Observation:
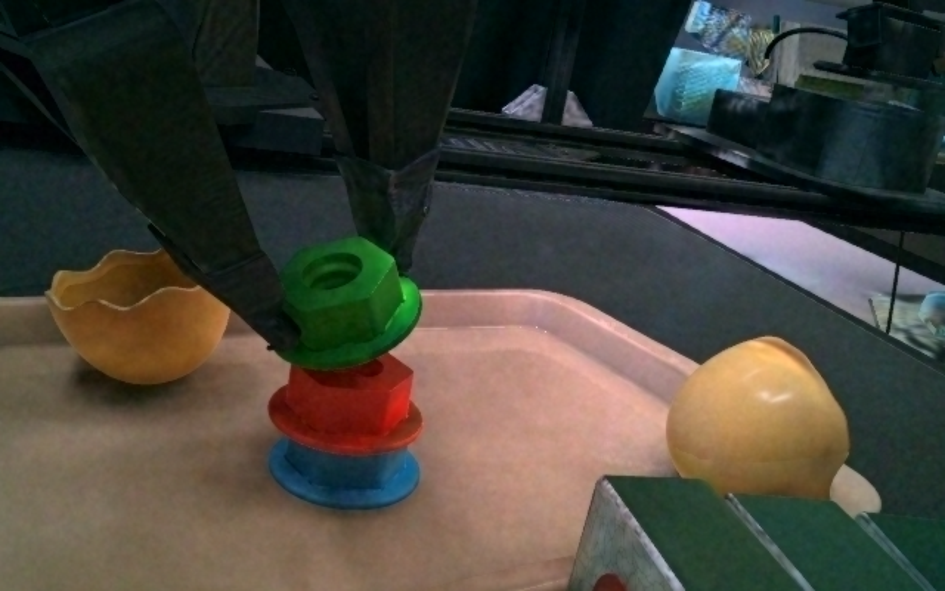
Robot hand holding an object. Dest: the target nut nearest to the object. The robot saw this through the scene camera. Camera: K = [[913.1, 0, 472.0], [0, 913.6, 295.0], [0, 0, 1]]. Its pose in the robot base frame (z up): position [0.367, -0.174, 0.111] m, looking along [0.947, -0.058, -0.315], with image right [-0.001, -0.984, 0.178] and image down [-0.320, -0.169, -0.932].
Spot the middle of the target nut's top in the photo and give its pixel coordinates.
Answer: [353, 363]
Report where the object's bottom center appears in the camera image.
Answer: [345, 319]
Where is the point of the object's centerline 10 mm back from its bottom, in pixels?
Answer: [335, 282]
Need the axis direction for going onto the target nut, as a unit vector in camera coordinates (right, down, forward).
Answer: [-0.18, 0.93, 0.31]
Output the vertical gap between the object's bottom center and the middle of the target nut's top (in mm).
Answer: 8.4 mm
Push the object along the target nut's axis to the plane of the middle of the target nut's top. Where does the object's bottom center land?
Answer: [340, 354]
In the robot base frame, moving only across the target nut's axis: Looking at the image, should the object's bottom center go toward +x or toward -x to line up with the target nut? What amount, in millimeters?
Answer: -x, 4.1 mm
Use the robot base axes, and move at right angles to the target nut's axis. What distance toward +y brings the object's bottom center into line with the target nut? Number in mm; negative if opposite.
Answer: -3.5
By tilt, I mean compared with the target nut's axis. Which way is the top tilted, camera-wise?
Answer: Toward the camera.
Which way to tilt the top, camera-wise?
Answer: Away from the camera.
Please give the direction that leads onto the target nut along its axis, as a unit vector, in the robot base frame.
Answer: [0.00, 0.00, -1.00]
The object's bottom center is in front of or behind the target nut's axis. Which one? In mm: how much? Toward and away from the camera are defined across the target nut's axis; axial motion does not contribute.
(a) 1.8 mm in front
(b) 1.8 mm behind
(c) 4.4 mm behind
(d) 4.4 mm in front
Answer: c
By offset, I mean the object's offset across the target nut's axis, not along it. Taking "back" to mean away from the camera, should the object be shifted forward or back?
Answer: forward
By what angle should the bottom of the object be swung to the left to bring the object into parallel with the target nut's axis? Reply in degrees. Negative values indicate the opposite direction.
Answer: 19
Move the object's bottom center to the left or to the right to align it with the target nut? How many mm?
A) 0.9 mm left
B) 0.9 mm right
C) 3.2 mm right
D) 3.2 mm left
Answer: C
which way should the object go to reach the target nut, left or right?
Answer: right
